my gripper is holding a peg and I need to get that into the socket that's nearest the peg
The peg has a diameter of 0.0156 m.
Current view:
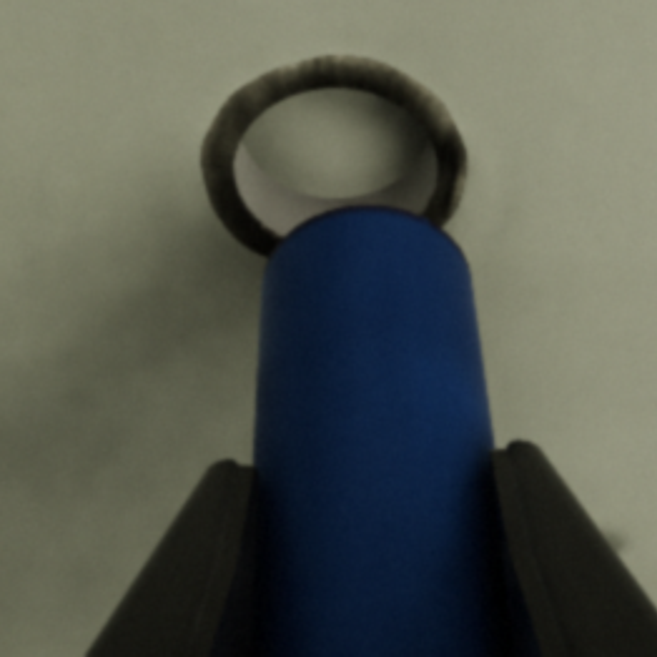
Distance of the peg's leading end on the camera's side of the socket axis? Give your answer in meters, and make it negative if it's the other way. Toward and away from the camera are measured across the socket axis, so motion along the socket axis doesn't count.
0.002
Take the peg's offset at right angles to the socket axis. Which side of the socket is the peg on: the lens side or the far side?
the lens side
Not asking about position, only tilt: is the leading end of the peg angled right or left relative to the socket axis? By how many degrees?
0.6° left
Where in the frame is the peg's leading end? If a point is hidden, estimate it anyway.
[366, 285]
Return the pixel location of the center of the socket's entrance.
[335, 174]
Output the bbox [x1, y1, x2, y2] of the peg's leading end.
[261, 200, 471, 365]
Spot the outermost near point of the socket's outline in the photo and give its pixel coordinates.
[333, 87]
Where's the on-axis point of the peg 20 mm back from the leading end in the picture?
[375, 488]
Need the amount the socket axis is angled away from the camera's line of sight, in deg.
36.1
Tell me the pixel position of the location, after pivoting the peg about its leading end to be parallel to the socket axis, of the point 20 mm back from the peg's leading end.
[372, 492]
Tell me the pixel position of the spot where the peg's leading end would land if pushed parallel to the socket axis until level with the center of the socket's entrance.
[362, 157]
